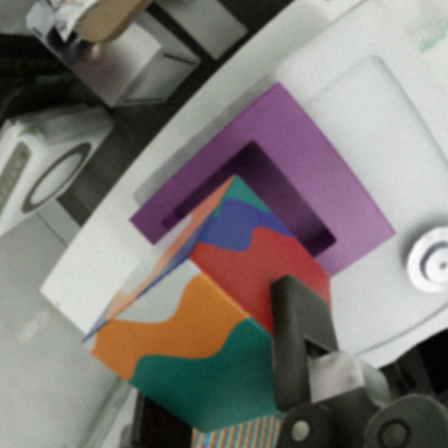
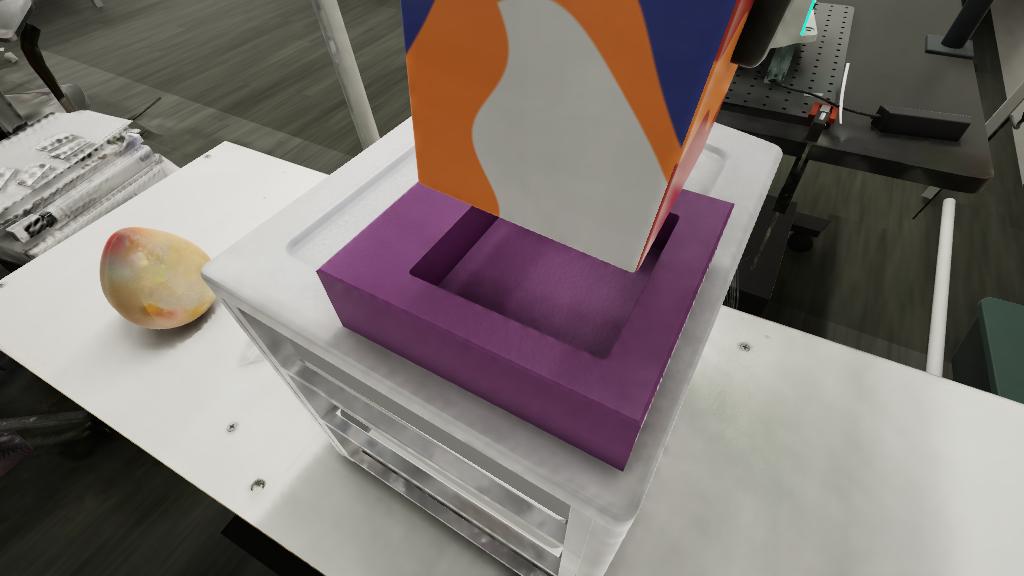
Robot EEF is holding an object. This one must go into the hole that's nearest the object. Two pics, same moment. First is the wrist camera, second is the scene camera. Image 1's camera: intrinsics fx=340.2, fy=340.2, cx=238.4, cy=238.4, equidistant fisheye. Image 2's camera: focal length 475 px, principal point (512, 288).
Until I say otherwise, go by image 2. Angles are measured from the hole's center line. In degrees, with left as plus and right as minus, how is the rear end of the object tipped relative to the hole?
-5°

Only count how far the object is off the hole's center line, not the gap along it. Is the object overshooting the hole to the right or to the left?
right

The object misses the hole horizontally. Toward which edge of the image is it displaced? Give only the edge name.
right

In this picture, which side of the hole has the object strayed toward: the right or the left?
It has strayed toward the right.
